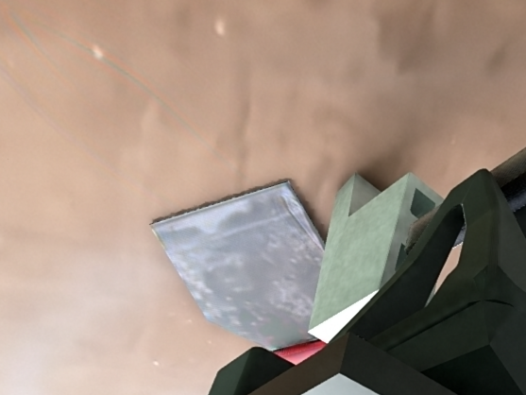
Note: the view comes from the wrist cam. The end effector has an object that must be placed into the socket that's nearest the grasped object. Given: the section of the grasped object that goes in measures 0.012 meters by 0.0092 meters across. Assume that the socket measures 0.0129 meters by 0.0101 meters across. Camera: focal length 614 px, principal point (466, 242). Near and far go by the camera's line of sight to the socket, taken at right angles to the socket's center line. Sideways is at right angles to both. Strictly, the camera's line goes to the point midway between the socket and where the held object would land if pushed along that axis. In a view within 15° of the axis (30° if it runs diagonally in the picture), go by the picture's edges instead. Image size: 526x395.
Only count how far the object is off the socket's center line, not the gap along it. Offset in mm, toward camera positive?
4.0 mm
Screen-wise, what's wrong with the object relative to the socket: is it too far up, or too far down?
It's too far up on the screen.
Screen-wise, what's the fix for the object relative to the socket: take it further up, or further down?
Take it further down on the screen.
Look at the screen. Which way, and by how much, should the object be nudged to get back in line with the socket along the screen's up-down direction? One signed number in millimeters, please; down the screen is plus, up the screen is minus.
+3.9 mm
